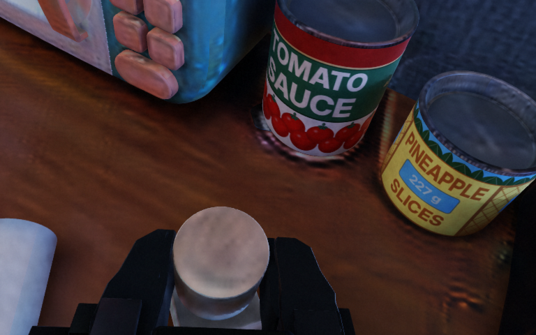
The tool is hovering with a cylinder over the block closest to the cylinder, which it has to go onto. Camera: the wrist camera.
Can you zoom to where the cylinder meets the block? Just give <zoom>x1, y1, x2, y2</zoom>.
<zoom>140, 145, 330, 335</zoom>
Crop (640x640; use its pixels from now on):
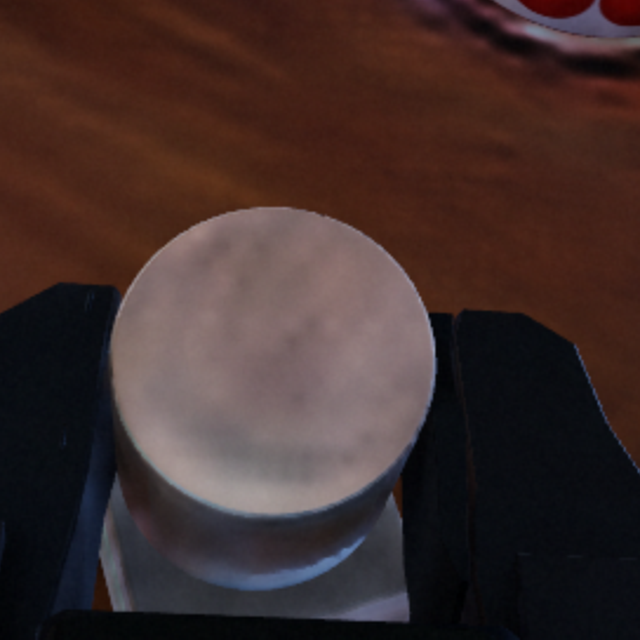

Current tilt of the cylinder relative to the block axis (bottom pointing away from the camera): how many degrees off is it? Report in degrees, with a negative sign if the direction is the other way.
+5

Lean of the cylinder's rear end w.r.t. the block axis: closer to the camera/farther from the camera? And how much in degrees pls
5° closer

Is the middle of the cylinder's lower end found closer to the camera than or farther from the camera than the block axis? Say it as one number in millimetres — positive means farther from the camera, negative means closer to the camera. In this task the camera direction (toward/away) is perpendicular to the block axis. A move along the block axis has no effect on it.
+2

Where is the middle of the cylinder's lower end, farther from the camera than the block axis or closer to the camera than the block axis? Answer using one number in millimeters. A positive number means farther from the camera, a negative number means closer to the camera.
+2

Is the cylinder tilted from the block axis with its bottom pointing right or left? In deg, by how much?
1° left
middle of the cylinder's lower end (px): (258, 448)
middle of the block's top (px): (253, 502)
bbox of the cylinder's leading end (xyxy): [116, 318, 394, 591]
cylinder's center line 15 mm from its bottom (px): (266, 403)
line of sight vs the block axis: 20°
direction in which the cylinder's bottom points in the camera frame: [-0.15, 0.50, 0.85]
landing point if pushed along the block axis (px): (254, 485)
